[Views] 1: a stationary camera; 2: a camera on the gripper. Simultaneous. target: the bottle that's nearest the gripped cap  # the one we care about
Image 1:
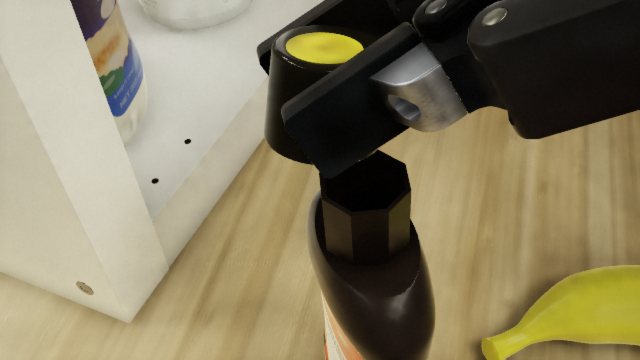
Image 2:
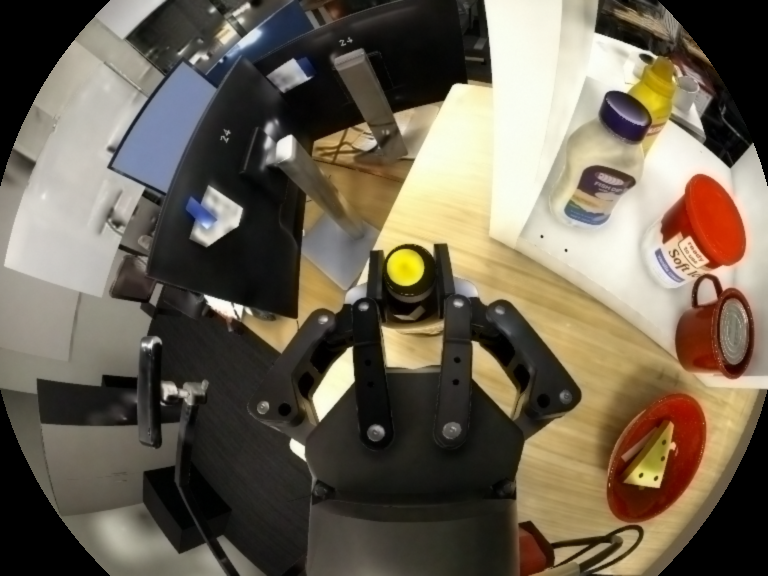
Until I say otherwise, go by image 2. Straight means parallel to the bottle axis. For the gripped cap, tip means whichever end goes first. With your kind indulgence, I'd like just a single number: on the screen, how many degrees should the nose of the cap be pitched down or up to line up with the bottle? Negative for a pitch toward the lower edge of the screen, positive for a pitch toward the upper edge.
-8.9°
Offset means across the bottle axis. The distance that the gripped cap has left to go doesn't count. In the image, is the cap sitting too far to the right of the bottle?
Yes
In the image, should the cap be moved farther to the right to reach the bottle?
No
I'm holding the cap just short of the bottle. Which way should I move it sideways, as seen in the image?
Left.
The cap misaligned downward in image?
No
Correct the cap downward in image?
Yes
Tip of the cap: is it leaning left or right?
Left.
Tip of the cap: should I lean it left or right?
Right.
